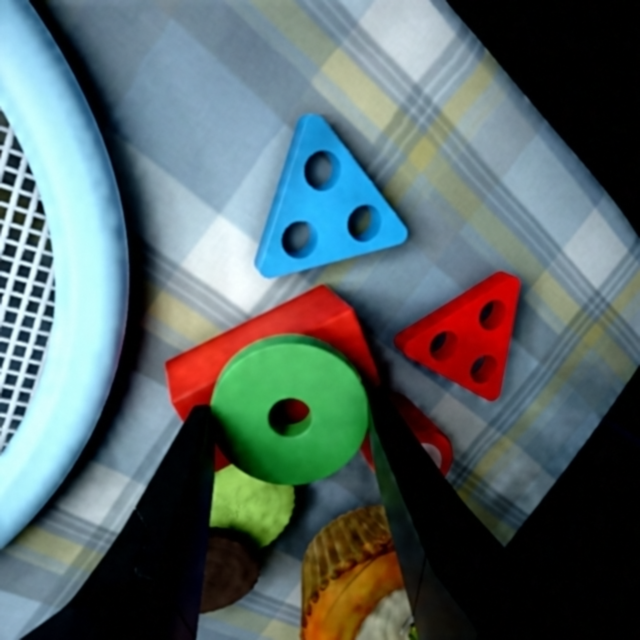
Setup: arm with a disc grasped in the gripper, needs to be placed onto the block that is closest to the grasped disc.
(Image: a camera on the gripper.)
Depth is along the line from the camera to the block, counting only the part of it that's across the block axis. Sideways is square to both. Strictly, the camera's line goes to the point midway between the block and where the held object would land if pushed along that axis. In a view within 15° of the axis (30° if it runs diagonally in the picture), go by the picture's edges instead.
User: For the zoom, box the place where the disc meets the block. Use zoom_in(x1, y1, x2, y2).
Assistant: zoom_in(60, 240, 400, 580)
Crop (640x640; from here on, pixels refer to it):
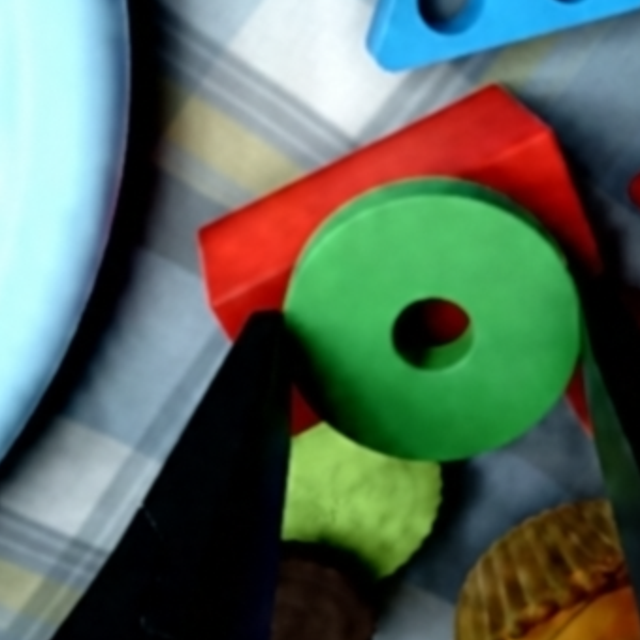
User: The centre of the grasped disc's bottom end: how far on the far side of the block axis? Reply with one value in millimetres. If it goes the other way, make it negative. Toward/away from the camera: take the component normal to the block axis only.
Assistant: +0.4
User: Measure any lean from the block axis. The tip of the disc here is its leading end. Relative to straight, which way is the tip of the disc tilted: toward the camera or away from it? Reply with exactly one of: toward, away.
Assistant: away
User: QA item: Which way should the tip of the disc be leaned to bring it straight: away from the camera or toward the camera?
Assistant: The tip should be leaned 8° toward the camera.
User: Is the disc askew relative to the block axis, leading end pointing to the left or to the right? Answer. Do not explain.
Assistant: right
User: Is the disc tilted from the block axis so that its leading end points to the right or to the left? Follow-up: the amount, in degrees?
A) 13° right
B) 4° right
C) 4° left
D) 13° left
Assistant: A
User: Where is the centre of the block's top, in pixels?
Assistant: (420, 287)
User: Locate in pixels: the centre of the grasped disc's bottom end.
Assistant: (433, 310)
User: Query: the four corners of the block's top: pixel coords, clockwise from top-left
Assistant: (204, 303), (553, 126), (610, 274), (290, 445)
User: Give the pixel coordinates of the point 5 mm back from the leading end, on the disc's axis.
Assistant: (433, 326)
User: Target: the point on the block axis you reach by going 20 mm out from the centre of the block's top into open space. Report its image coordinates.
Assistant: (455, 350)
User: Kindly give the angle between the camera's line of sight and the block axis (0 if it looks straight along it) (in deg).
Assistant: 31°
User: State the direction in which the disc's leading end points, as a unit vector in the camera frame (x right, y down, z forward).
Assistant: [-0.05, -0.32, 0.95]
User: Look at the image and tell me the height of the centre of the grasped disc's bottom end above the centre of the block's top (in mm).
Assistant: 7.2 mm
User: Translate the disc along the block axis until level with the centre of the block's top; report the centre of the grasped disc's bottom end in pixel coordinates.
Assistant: (421, 289)
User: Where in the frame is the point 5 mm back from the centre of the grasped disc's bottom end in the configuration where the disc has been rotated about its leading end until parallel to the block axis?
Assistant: (442, 326)
